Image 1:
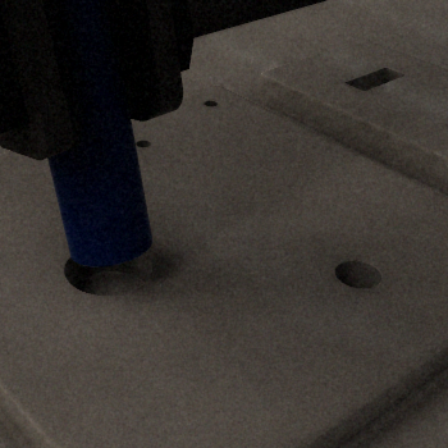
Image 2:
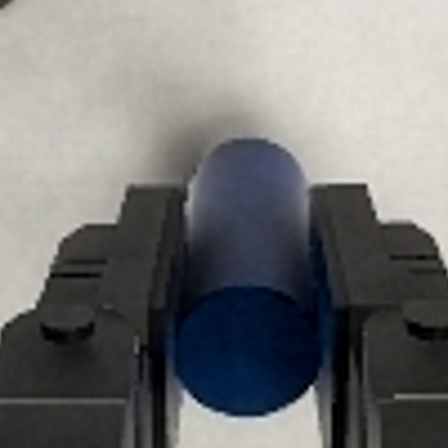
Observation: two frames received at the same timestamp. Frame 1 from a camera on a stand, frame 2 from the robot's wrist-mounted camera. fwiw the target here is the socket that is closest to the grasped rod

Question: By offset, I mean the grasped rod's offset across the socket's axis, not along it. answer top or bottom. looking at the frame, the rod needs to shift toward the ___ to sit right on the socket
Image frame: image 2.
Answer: bottom
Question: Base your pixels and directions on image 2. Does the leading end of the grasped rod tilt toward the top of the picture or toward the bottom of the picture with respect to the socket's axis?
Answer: up
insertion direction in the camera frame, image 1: [-0.02, 0.81, 0.59]
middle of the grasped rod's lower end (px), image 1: (112,249)
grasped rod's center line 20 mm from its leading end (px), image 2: (248,246)
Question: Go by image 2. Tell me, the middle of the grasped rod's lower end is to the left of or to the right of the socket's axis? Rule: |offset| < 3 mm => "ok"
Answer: ok
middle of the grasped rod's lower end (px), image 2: (249,190)
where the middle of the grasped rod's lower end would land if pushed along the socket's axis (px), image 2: (250,185)
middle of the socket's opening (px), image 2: (248,198)
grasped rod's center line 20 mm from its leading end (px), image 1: (91,150)
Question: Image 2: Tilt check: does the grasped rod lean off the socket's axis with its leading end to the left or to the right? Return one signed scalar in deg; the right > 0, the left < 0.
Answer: -1
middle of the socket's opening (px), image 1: (108,267)
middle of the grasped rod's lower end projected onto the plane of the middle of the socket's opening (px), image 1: (112,272)
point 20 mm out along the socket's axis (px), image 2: (244,217)
